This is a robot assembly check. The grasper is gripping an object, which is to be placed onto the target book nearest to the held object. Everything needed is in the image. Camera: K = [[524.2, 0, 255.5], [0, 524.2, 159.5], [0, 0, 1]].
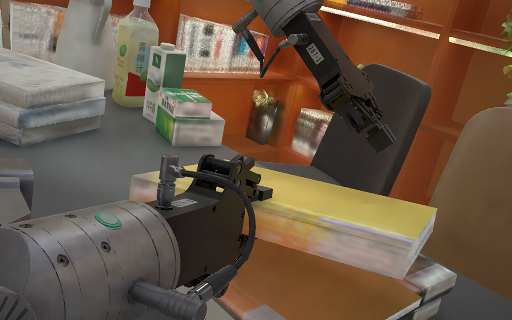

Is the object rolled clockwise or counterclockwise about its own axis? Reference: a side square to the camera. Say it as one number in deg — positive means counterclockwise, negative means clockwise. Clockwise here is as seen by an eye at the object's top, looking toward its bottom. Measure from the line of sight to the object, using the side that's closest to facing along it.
-20
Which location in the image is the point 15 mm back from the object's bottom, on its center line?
[292, 199]
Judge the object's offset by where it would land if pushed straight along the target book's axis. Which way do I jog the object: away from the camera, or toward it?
away
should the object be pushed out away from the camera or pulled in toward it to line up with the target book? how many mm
pushed out away from the camera, 12.3 mm
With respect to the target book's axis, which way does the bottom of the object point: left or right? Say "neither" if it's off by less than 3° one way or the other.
right
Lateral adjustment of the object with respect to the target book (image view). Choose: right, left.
Left
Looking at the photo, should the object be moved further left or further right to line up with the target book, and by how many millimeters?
Further left, 7.8 mm
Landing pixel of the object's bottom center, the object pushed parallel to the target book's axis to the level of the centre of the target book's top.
[278, 265]
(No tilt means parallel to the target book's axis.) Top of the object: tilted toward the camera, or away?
Away
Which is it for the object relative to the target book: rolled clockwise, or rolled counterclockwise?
counterclockwise
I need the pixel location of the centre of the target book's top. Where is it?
[270, 256]
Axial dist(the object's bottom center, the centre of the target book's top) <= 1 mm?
no
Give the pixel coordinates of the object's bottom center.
[289, 217]
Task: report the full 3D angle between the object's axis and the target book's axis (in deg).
10
